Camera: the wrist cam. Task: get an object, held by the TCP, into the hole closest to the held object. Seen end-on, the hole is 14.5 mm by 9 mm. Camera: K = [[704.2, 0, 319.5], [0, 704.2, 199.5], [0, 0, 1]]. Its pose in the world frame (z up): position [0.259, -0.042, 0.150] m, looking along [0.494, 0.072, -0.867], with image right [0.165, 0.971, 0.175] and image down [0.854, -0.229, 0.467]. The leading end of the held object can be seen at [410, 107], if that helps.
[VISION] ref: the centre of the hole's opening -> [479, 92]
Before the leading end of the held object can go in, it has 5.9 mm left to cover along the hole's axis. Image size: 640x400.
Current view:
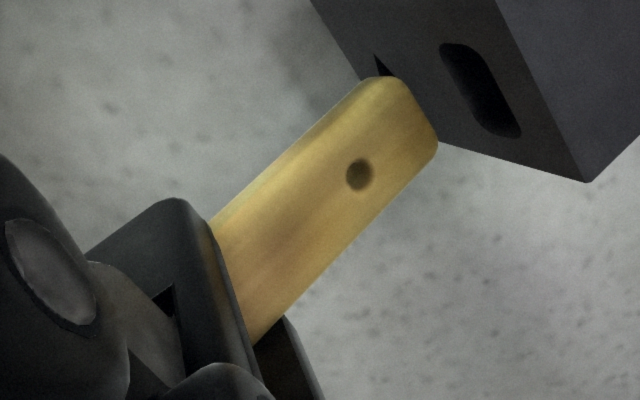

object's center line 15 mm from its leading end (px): [331, 184]
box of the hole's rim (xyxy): [438, 43, 521, 139]
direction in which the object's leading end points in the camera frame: [0.68, -0.67, 0.30]
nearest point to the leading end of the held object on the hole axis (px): [446, 122]
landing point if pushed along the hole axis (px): [442, 79]

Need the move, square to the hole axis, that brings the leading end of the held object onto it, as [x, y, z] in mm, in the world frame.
[0.0, 2.5, 6.6]

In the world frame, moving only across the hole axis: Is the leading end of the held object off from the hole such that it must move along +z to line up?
yes

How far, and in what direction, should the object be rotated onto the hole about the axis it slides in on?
2 degrees clockwise

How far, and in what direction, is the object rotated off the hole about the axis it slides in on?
2 degrees counterclockwise

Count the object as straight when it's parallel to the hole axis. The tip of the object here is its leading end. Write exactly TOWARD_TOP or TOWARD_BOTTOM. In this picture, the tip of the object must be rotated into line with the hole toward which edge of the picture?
TOWARD_BOTTOM

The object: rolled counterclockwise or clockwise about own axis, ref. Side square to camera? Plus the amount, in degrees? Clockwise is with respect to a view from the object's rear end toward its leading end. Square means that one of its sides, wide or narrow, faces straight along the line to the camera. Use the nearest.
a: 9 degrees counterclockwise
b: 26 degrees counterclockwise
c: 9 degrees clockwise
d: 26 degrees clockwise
d

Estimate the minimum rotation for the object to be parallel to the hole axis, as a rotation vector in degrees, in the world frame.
[7, 3, 1]

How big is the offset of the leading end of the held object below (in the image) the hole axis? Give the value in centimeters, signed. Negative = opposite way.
-0.44

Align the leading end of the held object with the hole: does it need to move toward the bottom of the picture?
yes

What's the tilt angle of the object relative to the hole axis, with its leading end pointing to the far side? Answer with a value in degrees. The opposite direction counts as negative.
7

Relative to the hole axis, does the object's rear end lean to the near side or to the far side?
near side

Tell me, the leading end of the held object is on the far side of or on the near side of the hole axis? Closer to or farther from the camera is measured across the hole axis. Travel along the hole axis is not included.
far side

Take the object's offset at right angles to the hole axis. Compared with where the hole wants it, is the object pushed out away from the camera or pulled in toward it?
Pushed out
